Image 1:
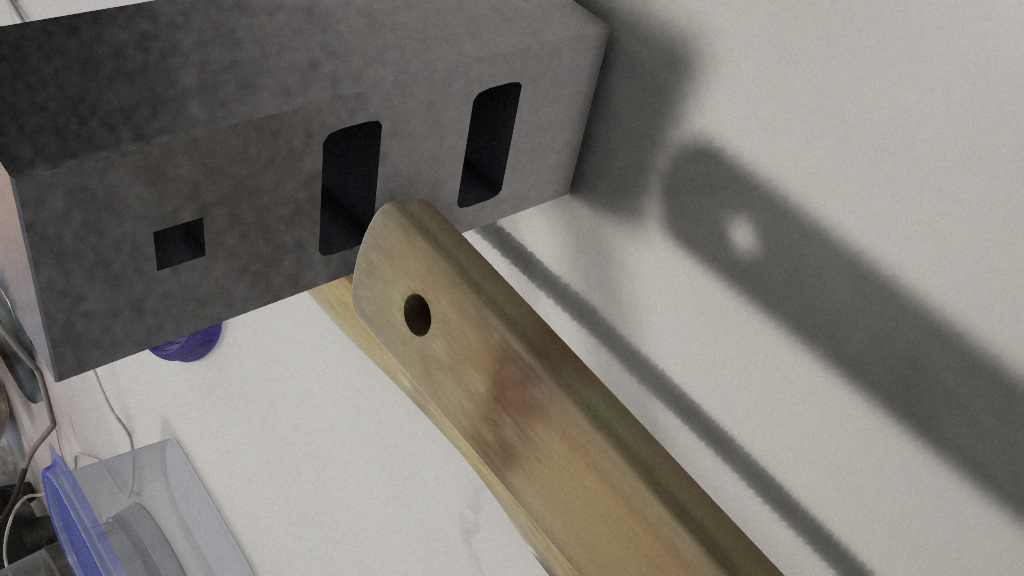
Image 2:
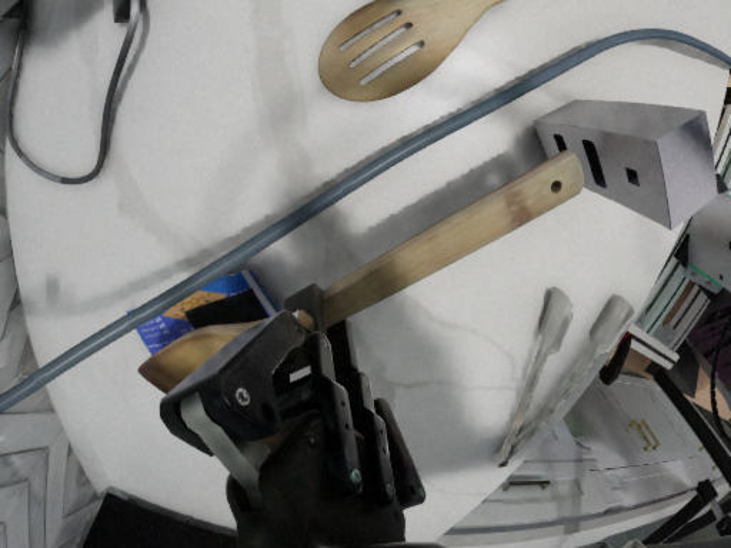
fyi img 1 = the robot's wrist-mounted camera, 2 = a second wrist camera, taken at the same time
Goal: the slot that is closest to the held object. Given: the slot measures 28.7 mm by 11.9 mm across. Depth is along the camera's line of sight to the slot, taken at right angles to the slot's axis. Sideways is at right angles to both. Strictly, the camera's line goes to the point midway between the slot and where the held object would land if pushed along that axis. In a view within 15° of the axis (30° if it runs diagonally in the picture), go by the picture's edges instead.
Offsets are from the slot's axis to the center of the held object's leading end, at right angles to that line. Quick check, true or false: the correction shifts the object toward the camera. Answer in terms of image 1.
True
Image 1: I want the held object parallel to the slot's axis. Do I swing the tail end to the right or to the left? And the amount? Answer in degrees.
Right, 1°
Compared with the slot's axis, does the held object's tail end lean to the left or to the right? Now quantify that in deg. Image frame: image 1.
Left, 1°
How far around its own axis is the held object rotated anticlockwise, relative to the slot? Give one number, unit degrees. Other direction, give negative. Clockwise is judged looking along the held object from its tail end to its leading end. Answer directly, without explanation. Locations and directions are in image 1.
-13
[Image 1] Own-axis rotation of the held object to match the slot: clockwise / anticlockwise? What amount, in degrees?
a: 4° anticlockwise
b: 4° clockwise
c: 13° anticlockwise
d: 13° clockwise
c
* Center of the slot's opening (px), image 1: (349, 191)
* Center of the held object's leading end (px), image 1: (375, 244)
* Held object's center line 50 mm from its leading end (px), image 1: (551, 437)
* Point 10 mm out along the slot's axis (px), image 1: (379, 222)
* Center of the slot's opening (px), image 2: (594, 164)
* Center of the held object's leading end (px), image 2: (579, 167)
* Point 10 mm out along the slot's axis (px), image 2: (581, 171)
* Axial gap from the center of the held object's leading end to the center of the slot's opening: 11.5 mm
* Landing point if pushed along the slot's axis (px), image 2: (594, 158)
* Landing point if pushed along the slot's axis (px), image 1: (341, 207)
